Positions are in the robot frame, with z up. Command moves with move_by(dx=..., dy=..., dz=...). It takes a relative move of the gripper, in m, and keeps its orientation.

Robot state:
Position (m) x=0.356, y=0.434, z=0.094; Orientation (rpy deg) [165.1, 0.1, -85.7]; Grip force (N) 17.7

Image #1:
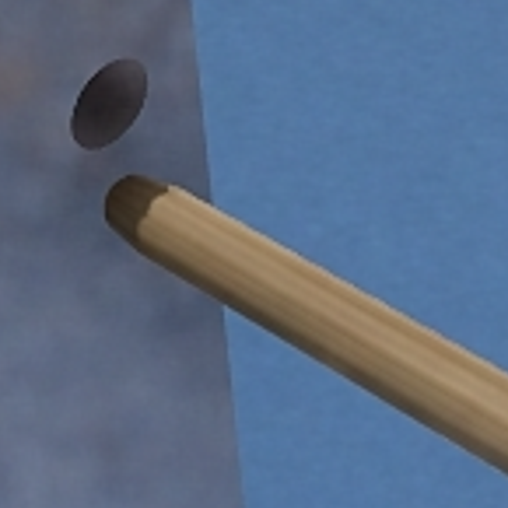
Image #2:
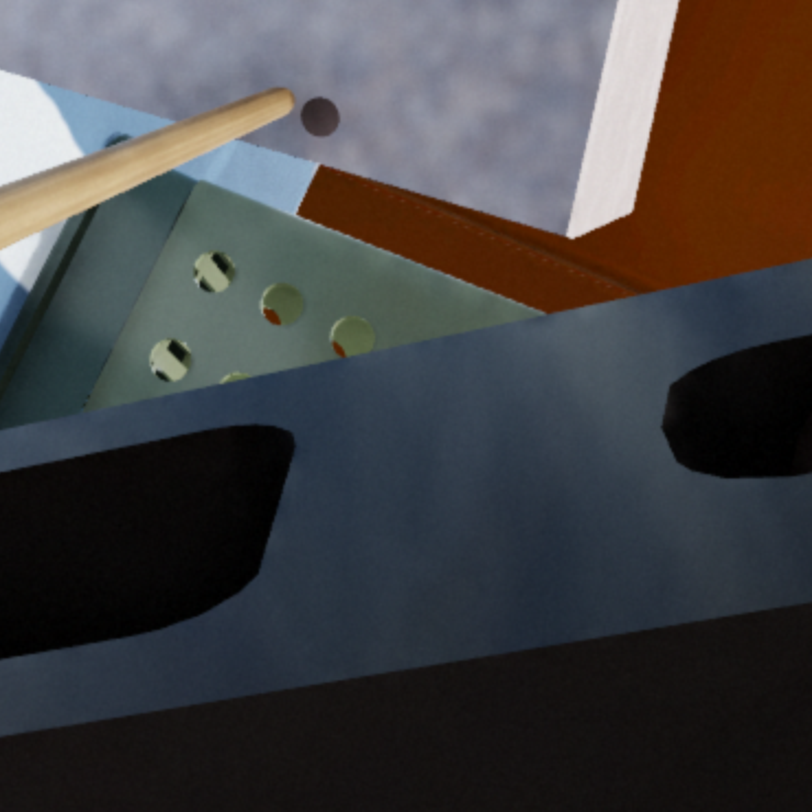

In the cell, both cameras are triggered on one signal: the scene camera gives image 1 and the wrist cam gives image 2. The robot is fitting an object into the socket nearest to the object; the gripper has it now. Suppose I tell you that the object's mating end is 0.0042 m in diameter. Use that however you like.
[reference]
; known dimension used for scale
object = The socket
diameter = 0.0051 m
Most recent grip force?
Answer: 17.7 N
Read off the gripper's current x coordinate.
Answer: 0.356 m
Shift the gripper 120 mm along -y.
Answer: move_by(dx=0.000, dy=-0.120, dz=0.000)
